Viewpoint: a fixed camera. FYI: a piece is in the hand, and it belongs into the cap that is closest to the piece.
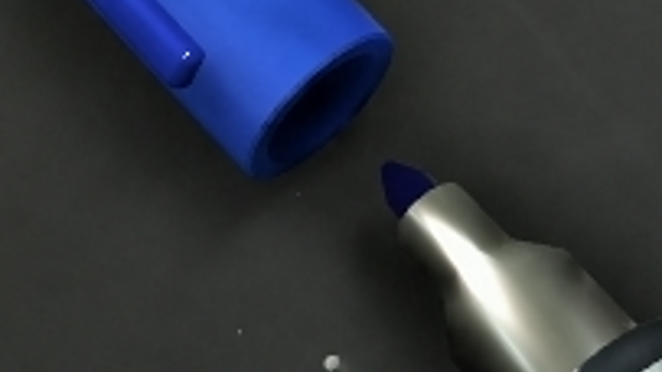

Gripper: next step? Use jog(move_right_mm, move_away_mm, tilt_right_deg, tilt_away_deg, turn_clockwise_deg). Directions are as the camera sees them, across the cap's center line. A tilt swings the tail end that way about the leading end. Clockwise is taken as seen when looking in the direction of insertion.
jog(-0.4, -2.2, 2, 11, 0)
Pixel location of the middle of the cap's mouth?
[323, 108]
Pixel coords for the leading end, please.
[384, 165]
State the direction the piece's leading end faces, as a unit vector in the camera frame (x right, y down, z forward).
[-0.59, -0.57, 0.57]
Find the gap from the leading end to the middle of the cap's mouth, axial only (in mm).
7.0 mm
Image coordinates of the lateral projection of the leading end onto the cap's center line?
[376, 163]
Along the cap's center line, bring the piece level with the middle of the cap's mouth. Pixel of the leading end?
[332, 110]
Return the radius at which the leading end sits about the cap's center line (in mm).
2.3 mm
